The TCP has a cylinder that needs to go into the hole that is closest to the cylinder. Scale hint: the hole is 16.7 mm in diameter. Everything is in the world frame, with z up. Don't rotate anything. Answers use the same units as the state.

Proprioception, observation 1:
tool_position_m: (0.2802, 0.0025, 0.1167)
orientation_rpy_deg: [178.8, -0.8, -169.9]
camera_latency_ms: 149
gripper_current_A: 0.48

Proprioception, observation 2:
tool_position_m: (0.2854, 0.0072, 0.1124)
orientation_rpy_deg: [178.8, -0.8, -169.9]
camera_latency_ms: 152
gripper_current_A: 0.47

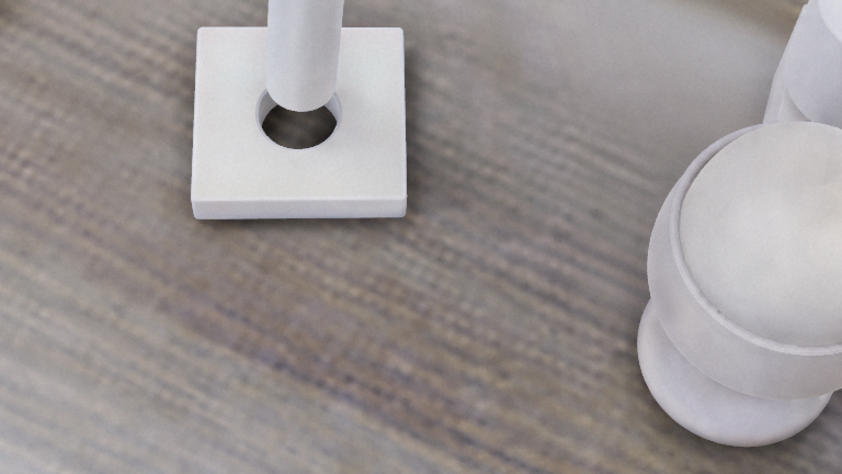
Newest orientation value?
[178.8, -0.8, -169.9]
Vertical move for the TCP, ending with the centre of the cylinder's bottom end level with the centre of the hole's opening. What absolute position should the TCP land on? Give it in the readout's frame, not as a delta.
(0.2854, 0.0072, 0.1033)
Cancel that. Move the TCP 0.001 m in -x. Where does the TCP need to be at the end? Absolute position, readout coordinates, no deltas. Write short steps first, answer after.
Now at (0.2854, 0.0072, 0.1124)
Move by (-0.0010, 0.0000, 0.0000)
x: 0.2854 - 0.0010 = 0.2844
y: 0.0072 + 0.0000 = 0.0072
z: 0.1124 + 0.0000 = 0.1124
=> (0.2844, 0.0072, 0.1124)
